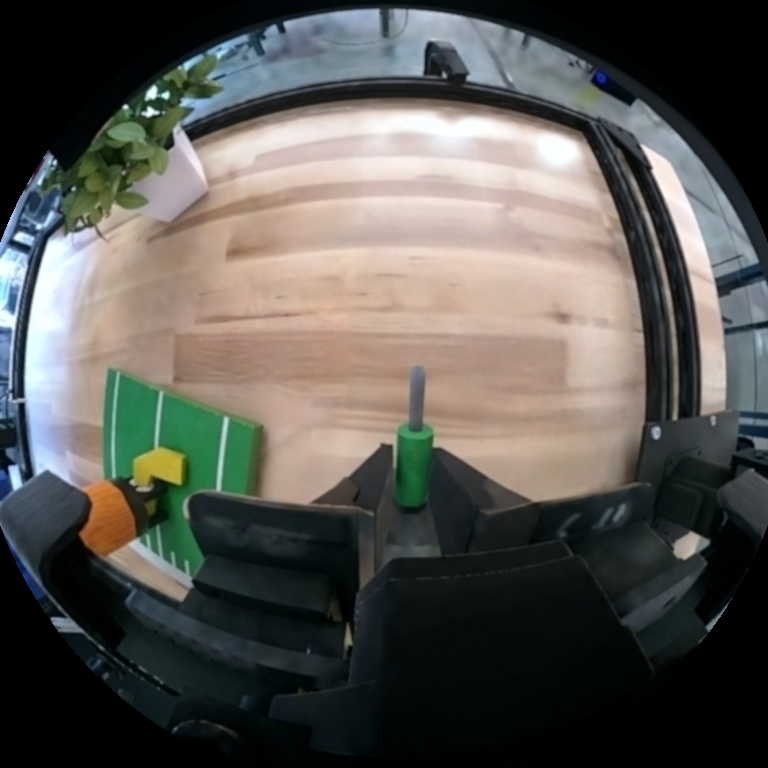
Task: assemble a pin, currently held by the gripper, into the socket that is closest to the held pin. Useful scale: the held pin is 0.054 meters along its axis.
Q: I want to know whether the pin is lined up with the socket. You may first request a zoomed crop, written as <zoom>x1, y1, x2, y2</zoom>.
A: <zoom>350, 380, 510, 540</zoom>
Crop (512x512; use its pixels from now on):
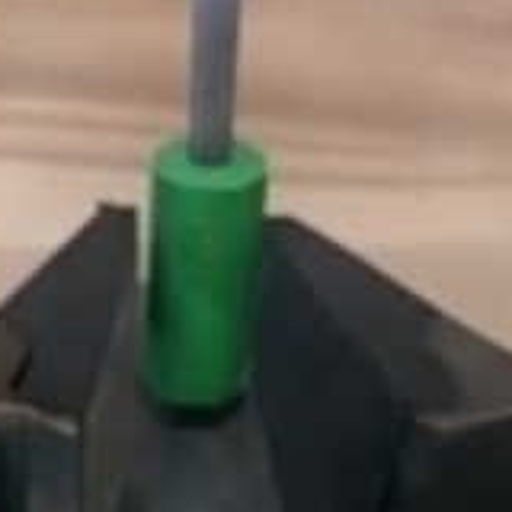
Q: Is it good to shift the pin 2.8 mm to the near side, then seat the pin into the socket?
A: No. That move goes the wrong way. Swing the pin's tail end 6.9° to the near side, pivoting on its leading end. Move the pin 2.8 mm to the far side. Then slide it straight in.
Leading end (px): [195, 371]
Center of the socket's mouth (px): [194, 389]
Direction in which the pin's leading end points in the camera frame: [-0.01, 0.95, 0.30]
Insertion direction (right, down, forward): [0.02, 0.91, 0.41]
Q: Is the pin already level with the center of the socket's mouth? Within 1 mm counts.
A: No
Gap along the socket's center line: 6.4 mm
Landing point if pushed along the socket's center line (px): [193, 404]
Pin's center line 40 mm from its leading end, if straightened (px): [208, 100]
